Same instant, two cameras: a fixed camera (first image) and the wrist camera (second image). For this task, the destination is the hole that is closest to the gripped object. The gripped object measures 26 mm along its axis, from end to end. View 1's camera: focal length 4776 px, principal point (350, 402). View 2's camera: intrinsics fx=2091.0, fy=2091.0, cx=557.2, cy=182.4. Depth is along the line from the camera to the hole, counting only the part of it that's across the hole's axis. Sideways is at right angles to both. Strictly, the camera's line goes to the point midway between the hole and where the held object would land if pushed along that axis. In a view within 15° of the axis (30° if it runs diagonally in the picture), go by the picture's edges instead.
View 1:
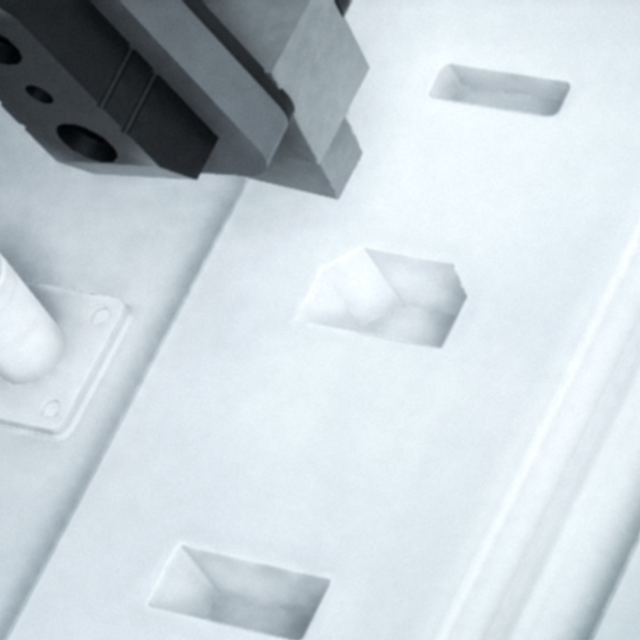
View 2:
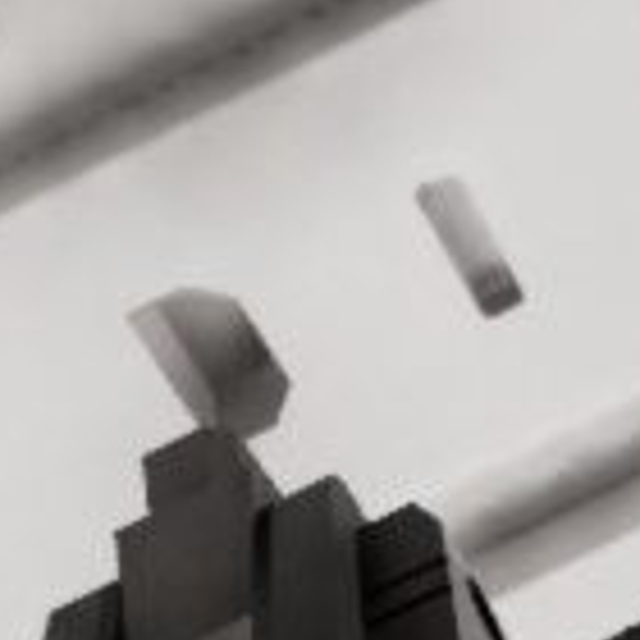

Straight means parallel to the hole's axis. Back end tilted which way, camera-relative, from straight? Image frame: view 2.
Away from the camera.
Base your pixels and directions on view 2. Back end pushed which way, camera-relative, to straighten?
Toward the camera.
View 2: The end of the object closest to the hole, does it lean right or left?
It leans left.
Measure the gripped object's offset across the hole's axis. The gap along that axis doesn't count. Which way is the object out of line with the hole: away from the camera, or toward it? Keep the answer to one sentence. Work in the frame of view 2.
It is out of line toward the camera.
